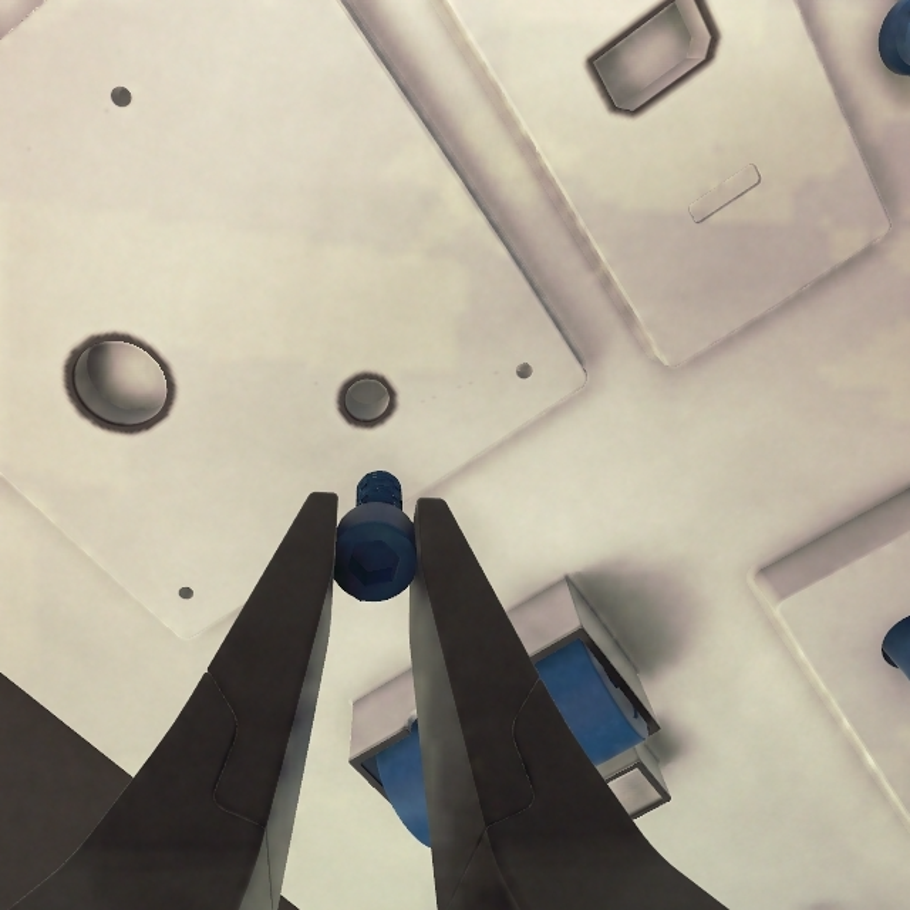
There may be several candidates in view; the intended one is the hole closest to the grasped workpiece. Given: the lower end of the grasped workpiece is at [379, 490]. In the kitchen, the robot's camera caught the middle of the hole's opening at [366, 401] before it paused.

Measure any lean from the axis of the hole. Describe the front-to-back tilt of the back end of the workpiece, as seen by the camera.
Leaning toward the camera
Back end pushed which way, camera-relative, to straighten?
Away from the camera.
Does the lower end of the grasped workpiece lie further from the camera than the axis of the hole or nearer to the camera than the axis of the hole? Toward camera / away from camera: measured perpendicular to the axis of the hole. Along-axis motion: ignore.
Further
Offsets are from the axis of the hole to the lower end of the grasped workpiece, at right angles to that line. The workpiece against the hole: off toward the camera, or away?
away
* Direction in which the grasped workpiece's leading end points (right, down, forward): [-0.07, -0.32, 0.94]
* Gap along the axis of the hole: 30.7 mm
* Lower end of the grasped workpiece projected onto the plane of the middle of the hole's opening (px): [382, 421]
